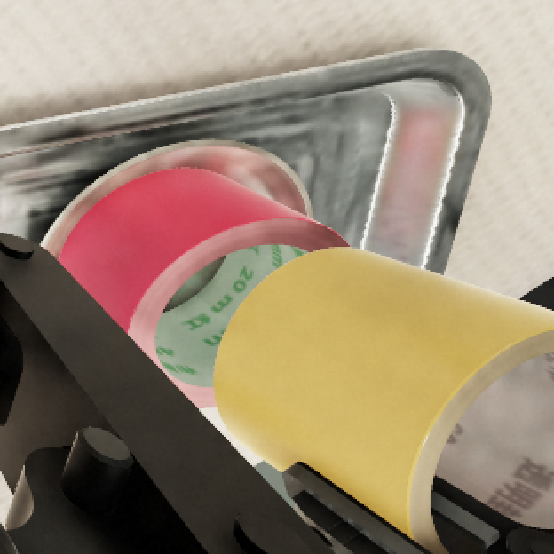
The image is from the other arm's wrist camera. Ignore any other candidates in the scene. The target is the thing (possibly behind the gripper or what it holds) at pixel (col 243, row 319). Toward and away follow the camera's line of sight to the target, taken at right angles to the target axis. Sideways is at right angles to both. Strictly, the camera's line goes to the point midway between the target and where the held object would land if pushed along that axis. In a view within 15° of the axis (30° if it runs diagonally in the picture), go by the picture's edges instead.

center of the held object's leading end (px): (315, 355)
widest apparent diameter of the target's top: 250 px
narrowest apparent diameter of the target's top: 167 px
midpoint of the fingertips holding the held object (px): (339, 484)
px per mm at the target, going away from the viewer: 1.7
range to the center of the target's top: 38.6 cm
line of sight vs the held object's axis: 60°
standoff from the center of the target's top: 25.7 mm
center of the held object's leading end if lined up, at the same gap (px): (305, 363)
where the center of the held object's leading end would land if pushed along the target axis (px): (251, 312)
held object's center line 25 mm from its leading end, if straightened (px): (391, 407)

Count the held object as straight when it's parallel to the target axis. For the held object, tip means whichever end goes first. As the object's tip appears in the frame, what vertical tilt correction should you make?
Tip tilted up

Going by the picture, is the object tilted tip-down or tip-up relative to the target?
tip-down
